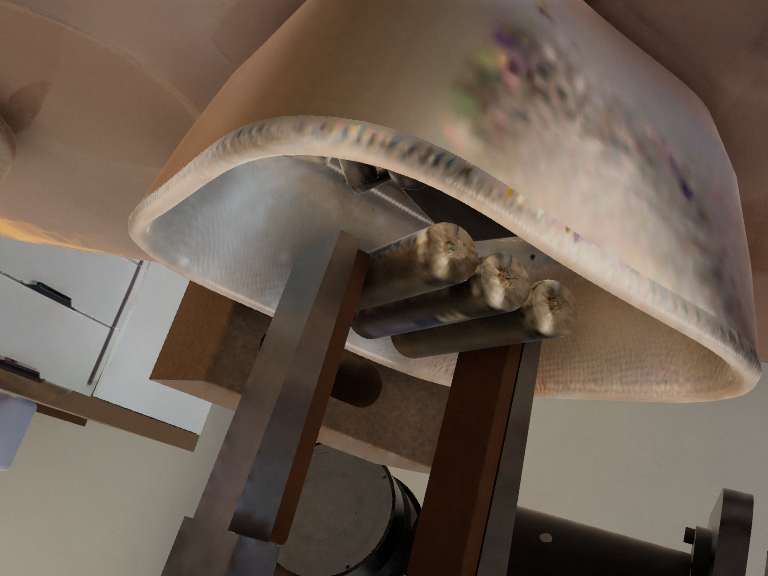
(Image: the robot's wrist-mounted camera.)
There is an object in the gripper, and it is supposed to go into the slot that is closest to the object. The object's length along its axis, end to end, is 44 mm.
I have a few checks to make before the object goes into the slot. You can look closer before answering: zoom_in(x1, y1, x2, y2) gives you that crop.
zoom_in(120, 116, 580, 576)
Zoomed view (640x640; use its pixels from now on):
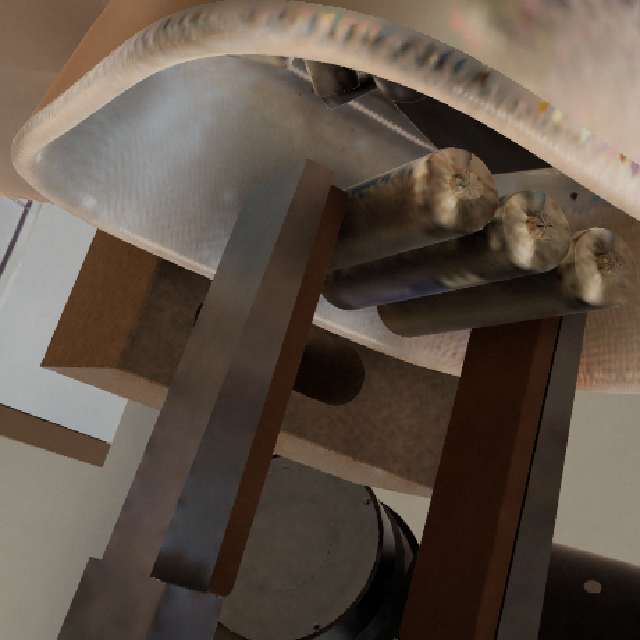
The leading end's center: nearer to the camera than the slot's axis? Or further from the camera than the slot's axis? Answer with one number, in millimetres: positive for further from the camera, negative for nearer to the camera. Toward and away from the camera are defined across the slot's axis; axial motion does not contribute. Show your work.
Leading end at [343, 279], slot at [283, 350]
Gap along the axis ≈ 23.1 mm
Pushed straight in, it lands at [271, 288]
Its miss has a component of 7.1 px nearer to the camera
Scale that way ≈ 5.41 px/mm
Offset = 7.1 / 5.41 = 1.3 mm
Final answer: -1.3
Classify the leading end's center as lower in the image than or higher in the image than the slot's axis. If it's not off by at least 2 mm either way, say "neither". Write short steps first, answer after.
Leading end at [343, 279], slot at [283, 350]
Gap along the axis ≈ 23.1 mm
Pushed straight in, it lands at [271, 288]
Its miss has a component of 62.7 px toward the top of the picture
Scale that way ≈ 6.07 px/mm
Offset = 62.7 / 6.07 = 10.3 mm
Final answer: higher
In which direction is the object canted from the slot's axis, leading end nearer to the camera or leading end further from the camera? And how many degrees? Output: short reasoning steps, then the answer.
If it were straight, the object would be seen about 31° from end-on
It's seen about 31° from end-on
Its rear end leans 31 - 31 = 0°
Final answer: 0°
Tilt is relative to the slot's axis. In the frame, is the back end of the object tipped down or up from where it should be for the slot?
up
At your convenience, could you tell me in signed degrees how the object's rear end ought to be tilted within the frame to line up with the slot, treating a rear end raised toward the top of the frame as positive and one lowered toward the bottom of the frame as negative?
-3°
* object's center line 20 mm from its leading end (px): [420, 259]
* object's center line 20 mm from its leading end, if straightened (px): [423, 268]
